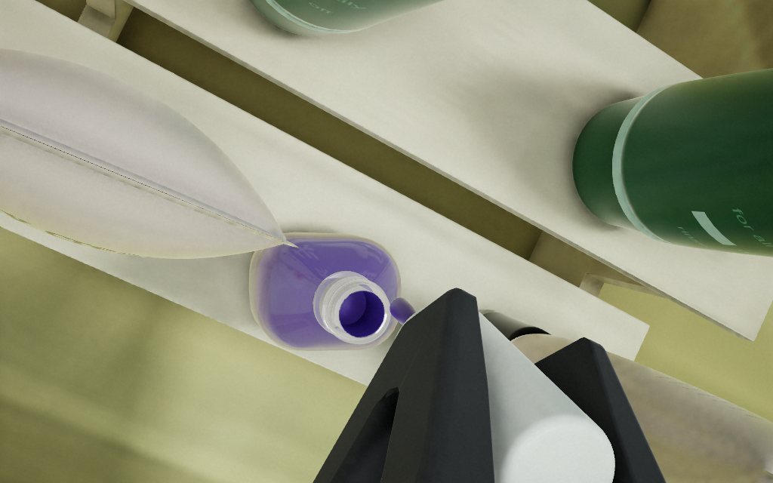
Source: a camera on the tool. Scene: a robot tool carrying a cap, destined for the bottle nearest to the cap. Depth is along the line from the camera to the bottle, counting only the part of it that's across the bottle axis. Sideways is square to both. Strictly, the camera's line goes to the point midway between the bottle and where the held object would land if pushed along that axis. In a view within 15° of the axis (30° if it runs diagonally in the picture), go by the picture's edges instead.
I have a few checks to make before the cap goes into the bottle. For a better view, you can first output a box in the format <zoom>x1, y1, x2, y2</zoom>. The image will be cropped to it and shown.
<zoom>310, 220, 470, 380</zoom>
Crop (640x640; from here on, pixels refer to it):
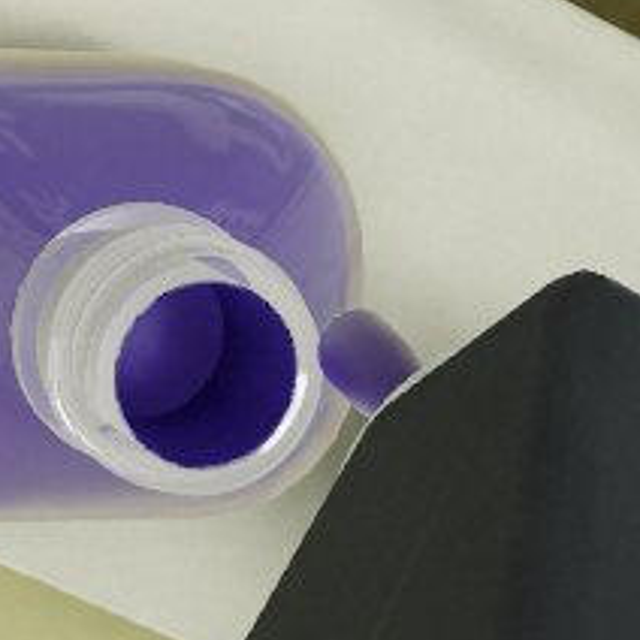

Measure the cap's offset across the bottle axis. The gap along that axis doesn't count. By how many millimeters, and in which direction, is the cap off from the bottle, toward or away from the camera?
3.2 mm away from the camera

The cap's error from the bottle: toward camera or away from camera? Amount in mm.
Away from camera, 3.2 mm.

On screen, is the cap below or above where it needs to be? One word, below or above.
above

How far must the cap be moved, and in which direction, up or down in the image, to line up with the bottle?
4.8 mm down

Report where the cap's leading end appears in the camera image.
(350, 341)

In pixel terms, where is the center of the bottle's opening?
(207, 375)

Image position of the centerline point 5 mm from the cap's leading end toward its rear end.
(378, 371)

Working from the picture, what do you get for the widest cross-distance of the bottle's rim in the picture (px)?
187

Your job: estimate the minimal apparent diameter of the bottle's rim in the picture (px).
175

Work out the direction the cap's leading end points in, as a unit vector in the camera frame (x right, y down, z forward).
[-0.25, -0.20, 0.95]

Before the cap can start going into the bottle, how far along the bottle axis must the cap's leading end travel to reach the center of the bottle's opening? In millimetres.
6.0 mm

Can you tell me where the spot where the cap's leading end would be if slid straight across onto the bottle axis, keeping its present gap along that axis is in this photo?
(242, 397)

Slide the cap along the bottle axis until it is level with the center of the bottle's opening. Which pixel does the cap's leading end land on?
(311, 320)

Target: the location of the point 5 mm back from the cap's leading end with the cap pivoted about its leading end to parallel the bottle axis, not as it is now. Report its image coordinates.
(385, 359)
